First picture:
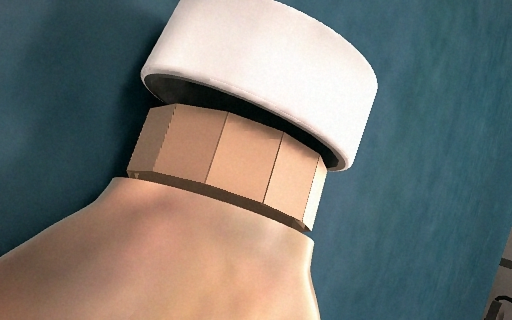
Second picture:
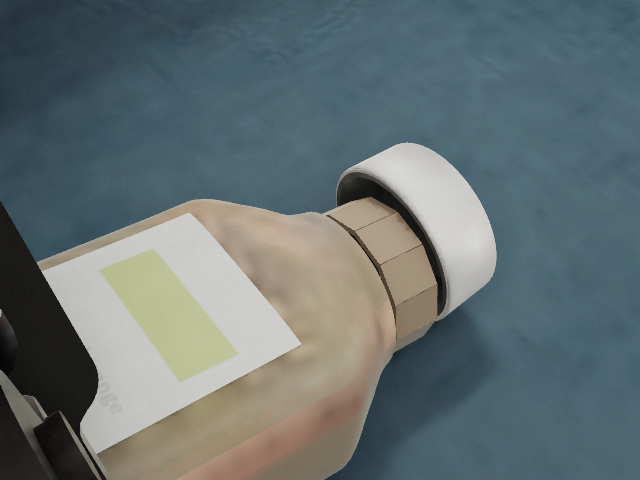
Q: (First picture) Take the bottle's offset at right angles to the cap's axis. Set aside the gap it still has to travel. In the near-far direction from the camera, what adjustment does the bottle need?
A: Move it nearer the camera.

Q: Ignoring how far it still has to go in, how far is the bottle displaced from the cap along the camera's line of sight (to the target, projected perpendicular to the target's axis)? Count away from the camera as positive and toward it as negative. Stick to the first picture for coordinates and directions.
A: +3.8 mm

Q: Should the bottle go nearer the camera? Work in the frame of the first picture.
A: Yes

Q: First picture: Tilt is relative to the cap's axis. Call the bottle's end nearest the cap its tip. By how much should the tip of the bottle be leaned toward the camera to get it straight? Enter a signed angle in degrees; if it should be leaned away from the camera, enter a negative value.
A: 7°

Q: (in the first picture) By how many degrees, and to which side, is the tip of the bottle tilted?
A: 6° to the left
